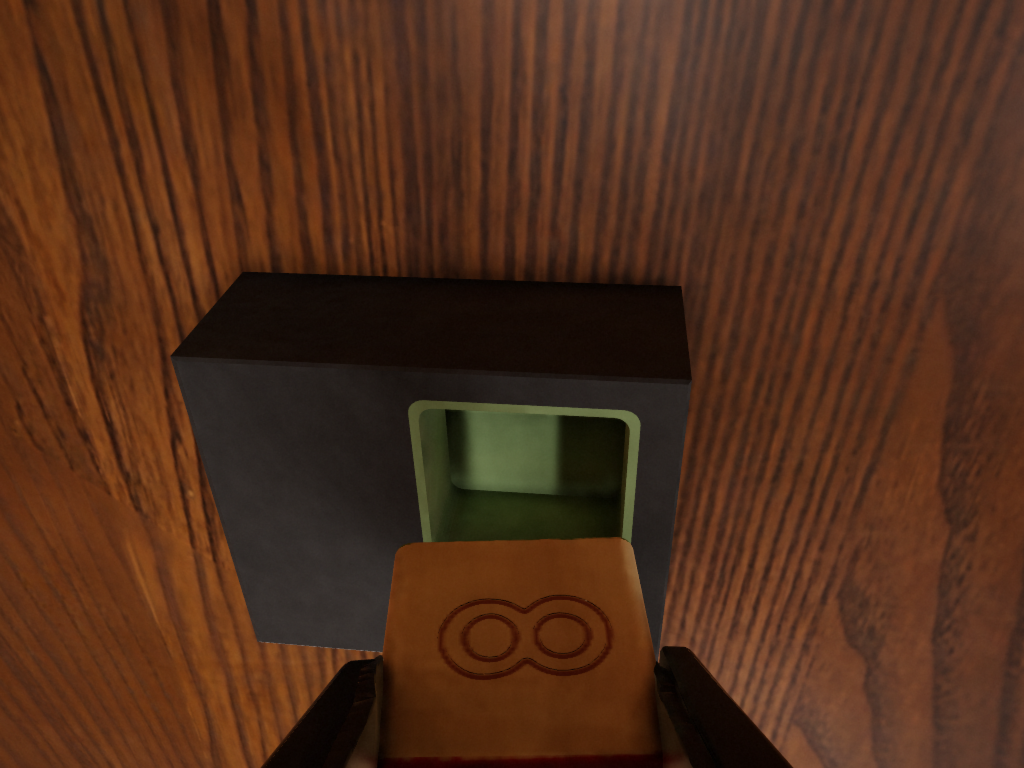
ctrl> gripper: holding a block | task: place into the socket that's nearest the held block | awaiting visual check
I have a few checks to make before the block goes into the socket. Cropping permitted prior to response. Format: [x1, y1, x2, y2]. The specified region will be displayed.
[270, 268, 770, 768]
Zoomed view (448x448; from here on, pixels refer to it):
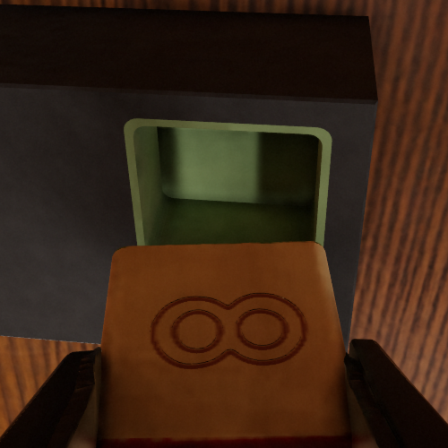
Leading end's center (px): (219, 313)
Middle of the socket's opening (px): (227, 202)
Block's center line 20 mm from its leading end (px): (224, 435)
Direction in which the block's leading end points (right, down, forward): [-0.02, -0.55, 0.83]
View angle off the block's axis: 50°
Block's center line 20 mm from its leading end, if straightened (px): (202, 436)
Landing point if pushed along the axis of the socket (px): (235, 201)
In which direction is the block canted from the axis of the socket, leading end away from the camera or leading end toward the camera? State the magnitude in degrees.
Away, 2°
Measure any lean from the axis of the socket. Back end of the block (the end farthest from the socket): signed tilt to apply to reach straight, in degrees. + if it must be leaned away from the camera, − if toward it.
2°
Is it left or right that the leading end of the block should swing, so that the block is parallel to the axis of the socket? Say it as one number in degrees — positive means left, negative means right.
-8
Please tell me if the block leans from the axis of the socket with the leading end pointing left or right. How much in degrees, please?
Left, 8°
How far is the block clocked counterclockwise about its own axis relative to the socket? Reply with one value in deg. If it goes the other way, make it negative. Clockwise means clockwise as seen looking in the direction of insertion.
-1
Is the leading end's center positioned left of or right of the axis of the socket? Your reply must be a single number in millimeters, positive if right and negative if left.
+1.4
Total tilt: 8°
